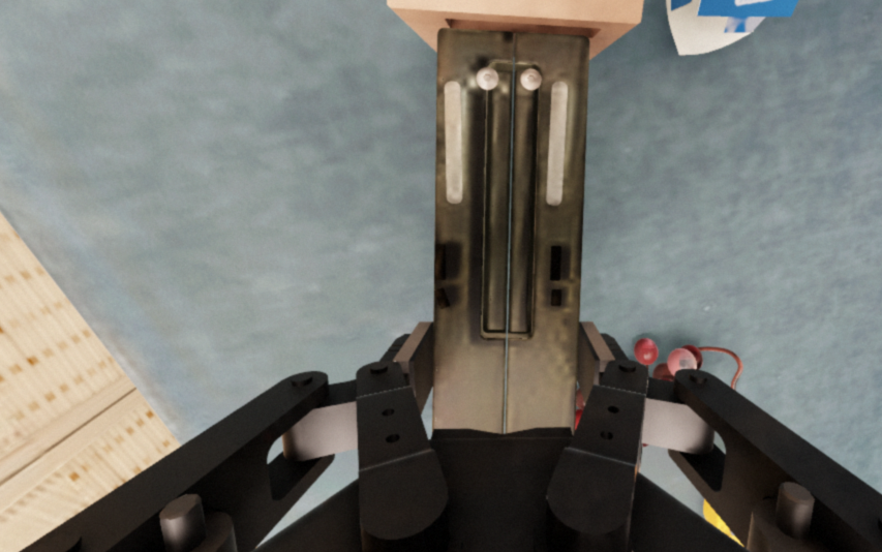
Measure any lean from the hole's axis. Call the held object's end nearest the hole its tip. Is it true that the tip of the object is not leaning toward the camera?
Yes
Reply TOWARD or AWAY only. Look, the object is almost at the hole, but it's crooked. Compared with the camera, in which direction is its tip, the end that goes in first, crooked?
AWAY
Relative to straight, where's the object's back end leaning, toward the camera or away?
It's leaning toward the camera.
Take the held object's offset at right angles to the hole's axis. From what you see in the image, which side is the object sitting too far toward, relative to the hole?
The left
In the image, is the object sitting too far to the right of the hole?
No
